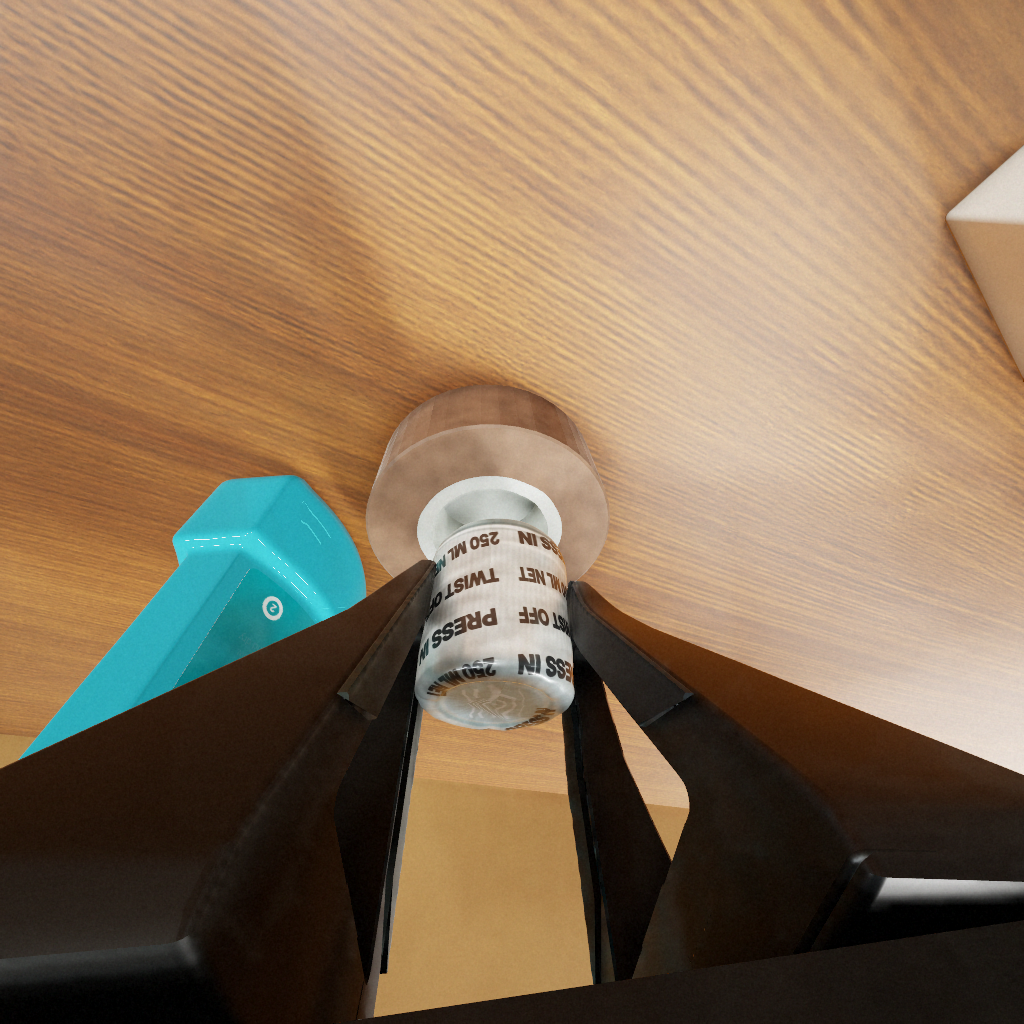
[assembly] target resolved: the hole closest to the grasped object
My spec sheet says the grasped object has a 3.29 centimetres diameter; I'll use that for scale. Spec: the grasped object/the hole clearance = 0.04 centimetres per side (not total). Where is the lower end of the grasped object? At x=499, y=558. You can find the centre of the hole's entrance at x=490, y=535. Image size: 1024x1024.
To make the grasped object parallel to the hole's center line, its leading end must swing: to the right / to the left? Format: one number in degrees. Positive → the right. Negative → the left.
-3
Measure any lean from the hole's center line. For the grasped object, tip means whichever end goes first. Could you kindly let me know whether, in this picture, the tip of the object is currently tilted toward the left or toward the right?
The tip is tilted toward the right.
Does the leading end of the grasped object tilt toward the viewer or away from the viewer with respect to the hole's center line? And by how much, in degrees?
Toward, 6°
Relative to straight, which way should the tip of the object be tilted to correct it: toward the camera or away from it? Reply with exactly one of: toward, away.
away
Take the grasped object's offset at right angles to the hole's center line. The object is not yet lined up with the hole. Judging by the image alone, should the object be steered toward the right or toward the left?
Toward the left
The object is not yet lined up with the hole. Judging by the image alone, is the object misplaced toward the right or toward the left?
Toward the right
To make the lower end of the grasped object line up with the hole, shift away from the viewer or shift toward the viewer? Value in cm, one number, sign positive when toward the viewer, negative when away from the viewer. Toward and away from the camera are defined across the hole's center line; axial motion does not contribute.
-0.5
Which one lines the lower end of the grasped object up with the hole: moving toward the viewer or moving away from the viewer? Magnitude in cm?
Away, 0.5 cm
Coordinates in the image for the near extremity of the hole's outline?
x=488, y=487
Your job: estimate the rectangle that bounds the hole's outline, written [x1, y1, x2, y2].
[431, 489, 547, 575]
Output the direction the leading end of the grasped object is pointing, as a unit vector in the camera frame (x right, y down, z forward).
[0.00, -0.70, 0.72]
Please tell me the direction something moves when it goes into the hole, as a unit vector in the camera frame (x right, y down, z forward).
[-0.06, -0.62, 0.78]
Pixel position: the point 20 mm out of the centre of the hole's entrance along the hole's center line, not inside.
x=491, y=587
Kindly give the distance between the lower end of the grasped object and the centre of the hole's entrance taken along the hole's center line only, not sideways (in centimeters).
1.5 cm
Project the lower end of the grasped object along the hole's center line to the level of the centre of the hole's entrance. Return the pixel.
x=497, y=521
